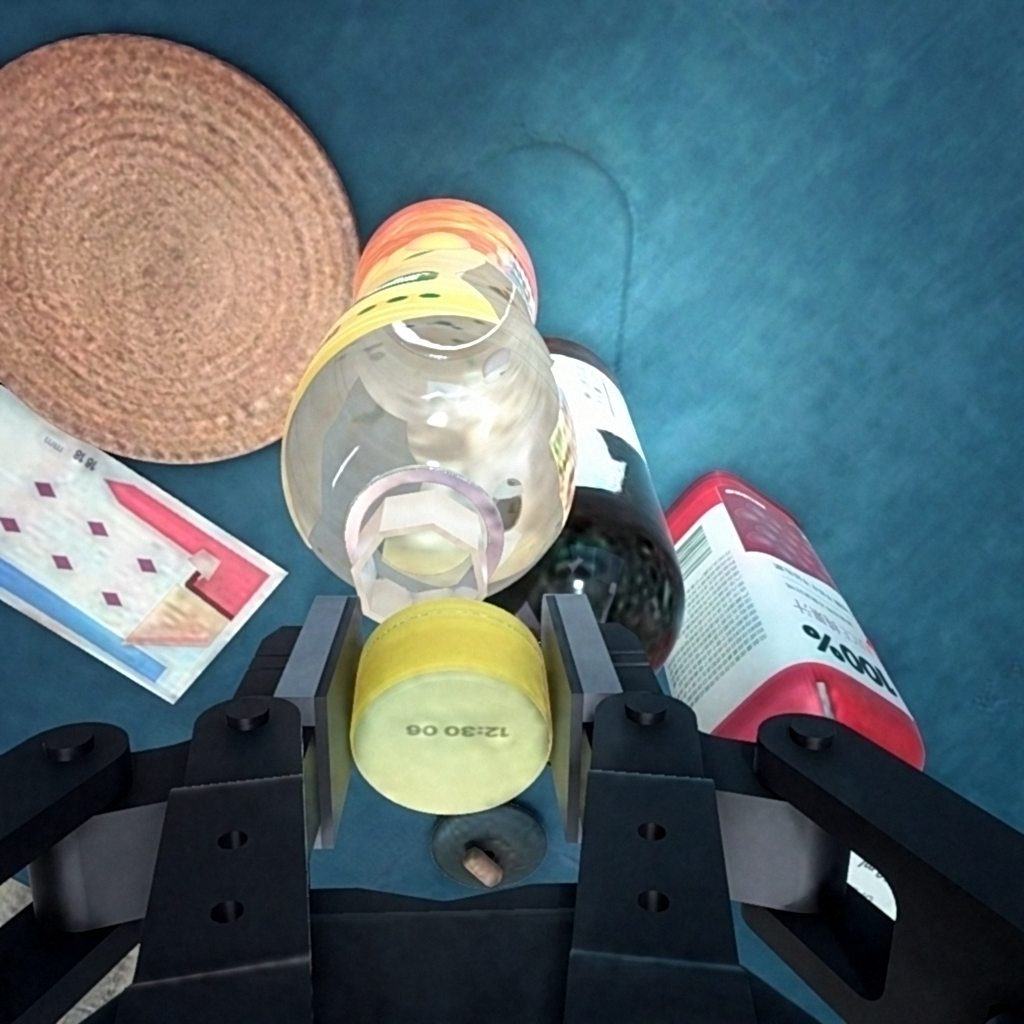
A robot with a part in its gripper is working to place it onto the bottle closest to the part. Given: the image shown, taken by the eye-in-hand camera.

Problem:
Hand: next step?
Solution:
Tilt the part's tail end 2 deg toward the viewer, pivoting on its leading end. Shift the part 6.5 mm to the left and 2.4 mm toward the viewer. Then slide it straight on.
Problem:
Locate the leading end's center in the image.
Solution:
[452, 671]
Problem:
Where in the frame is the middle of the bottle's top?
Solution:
[419, 582]
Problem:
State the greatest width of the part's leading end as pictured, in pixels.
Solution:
185
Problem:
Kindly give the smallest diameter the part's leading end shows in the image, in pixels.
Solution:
143
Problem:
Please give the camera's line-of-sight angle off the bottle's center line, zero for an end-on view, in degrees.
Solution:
33
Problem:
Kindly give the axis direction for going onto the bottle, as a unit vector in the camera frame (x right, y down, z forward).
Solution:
[-0.03, -0.47, 0.88]
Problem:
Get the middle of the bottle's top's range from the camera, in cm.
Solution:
17.5 cm
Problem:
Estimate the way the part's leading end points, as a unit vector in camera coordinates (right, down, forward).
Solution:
[-0.05, -0.51, 0.86]
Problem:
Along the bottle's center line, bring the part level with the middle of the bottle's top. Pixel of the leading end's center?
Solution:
[454, 595]
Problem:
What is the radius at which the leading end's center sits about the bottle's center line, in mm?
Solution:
7.0
